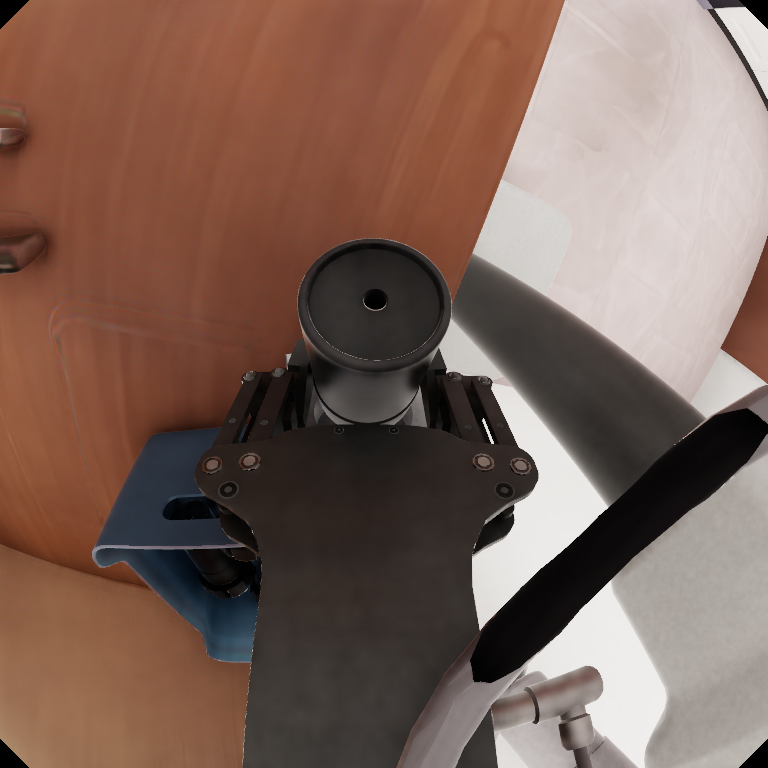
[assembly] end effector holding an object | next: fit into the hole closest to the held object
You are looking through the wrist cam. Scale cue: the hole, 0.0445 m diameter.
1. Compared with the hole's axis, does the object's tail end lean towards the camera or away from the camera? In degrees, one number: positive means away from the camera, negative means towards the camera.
-26
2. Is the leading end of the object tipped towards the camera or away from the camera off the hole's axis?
away
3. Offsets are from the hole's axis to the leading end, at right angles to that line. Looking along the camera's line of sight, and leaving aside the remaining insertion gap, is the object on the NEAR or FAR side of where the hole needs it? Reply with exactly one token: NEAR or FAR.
FAR
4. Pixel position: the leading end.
[365, 385]
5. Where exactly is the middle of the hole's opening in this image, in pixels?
[363, 410]
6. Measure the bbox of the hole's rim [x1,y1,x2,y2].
[314, 375, 412, 452]
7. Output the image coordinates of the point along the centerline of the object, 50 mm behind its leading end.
[370, 337]
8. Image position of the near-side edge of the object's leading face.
[361, 433]
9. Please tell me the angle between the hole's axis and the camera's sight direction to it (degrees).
40 deg
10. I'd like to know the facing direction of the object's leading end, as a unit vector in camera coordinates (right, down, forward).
[-0.08, 0.30, 0.95]
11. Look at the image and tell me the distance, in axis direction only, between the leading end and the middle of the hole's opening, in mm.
9.3 mm
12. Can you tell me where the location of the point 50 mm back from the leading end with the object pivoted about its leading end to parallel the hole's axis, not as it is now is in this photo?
[375, 287]
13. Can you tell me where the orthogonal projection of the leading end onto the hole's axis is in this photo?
[365, 396]
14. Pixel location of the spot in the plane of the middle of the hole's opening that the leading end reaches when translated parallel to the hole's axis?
[364, 399]
